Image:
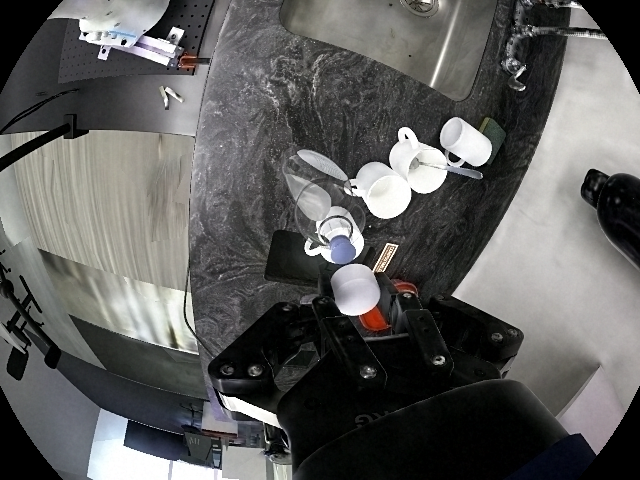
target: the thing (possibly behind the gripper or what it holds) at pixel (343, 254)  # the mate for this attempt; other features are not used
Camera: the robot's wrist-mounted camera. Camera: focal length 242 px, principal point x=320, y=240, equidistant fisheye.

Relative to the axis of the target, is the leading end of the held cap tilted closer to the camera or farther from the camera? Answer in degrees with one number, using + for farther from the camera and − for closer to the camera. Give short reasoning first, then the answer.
Leading end at x=352, y=282
10 mm back along its center line: x=355, y=291
If it were straight, that would be at x=355, y=292
The difference has a component of 1.2 px closer to the camera
At about 0.98 px/mm, that's 1.2 / 0.98 = 1.2 mm
Its tail end leans asin(1.2 / 10) = 7° that way, so its leading end points farther from the camera
Final answer: 7

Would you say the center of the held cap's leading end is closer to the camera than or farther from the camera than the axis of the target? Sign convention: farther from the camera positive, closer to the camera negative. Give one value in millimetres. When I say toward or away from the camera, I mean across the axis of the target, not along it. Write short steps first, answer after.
Leading end at x=352, y=282, target at x=343, y=254
Gap along the axis ≈ 28.0 mm
Pushed straight on, it lands at x=344, y=258
Its miss has a component of 3.9 px farther from the camera
Scale that way ≈ 0.98 px/mm
Offset = 3.9 / 0.98 = 4.0 mm
Final answer: 4.0
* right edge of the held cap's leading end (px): x=374, y=275
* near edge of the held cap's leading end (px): x=346, y=264
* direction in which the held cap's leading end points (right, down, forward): [-0.08, -0.46, 0.89]
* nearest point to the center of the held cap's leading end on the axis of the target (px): x=351, y=278
